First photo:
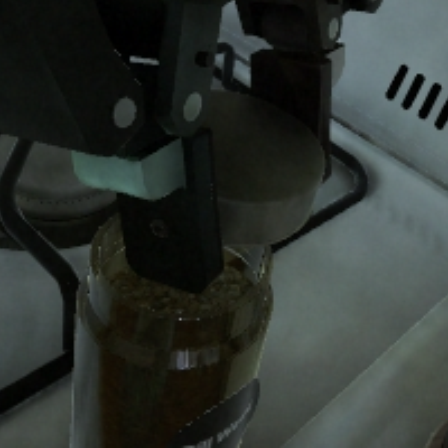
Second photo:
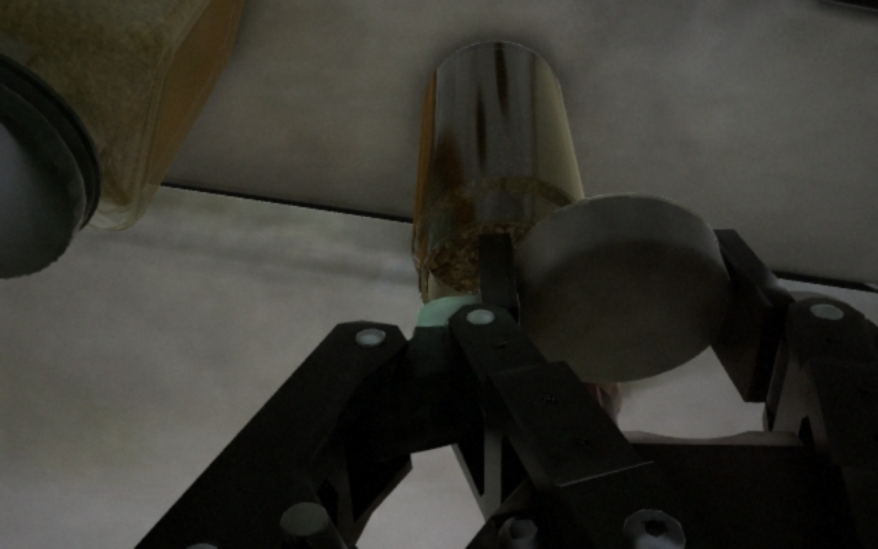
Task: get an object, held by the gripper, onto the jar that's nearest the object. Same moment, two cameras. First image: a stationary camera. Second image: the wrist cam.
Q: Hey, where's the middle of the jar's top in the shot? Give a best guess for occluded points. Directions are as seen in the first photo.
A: [185, 251]
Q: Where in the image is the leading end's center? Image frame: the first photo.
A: [225, 183]
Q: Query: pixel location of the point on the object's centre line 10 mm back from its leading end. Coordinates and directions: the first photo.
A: [233, 152]
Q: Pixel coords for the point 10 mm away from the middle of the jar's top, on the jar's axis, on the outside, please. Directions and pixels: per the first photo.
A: [190, 216]
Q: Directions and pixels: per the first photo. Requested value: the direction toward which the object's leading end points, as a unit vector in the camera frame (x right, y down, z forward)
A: [-0.31, 0.80, 0.51]
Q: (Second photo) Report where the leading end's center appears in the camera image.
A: [610, 273]
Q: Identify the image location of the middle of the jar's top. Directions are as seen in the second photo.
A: [504, 286]
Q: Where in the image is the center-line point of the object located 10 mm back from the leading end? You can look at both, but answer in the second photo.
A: [617, 307]
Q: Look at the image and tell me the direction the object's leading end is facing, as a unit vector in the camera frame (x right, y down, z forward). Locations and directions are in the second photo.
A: [0.01, -0.71, 0.70]
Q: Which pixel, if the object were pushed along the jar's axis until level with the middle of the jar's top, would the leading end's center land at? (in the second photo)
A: [608, 264]
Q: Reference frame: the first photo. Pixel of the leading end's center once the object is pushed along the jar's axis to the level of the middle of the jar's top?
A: [223, 192]
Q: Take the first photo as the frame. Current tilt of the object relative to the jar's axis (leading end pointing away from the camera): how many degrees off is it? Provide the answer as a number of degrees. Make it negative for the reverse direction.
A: 2.0
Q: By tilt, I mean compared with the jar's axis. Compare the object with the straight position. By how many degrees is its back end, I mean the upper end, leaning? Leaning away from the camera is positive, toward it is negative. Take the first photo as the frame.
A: -2.0°
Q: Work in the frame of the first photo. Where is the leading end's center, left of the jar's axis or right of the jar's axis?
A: right
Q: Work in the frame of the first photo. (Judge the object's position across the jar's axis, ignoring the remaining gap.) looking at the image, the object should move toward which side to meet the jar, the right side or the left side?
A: the left side
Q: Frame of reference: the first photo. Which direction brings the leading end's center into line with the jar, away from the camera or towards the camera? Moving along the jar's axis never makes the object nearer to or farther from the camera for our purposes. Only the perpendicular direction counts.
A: towards
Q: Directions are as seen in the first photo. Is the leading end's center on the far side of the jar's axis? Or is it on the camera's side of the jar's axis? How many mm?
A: far side, 22.6 mm
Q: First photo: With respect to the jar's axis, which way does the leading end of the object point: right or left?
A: left
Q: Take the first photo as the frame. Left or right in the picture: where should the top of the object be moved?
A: Left
